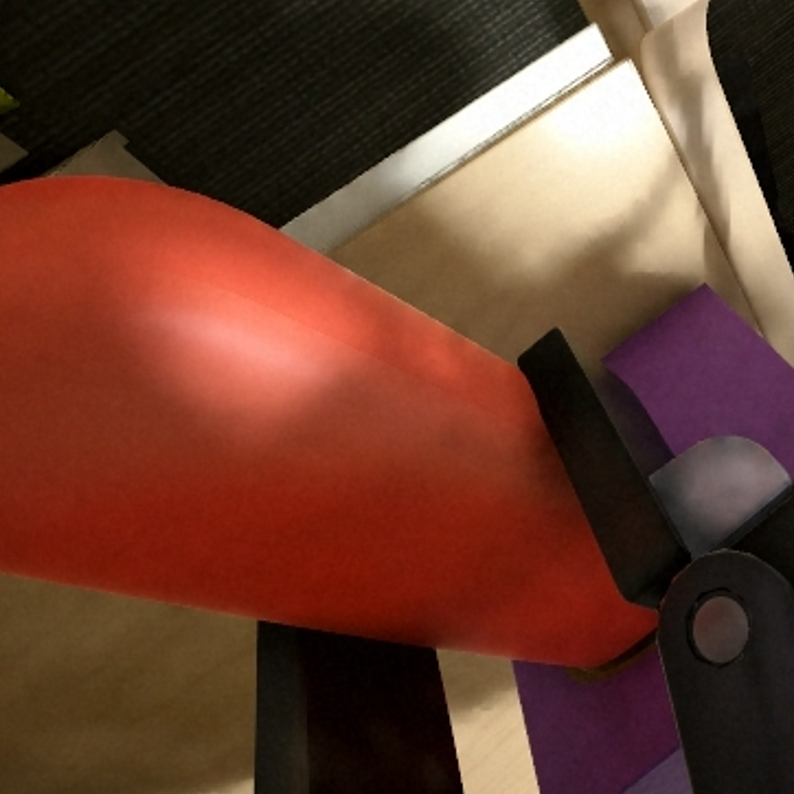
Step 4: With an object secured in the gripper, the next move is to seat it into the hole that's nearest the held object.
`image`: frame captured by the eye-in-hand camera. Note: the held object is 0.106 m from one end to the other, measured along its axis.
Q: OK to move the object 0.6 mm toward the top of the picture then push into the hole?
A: Not yet. Tilt the object's rear end 8° toward the top of the picture and 6° to the far side, pivoting on its leading end. Then make that move, and push it straight in.
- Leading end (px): (643, 576)
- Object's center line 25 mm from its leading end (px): (573, 549)
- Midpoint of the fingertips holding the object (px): (461, 467)
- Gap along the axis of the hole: 3.9 mm
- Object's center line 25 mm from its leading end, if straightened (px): (577, 525)
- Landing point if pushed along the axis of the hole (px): (652, 582)
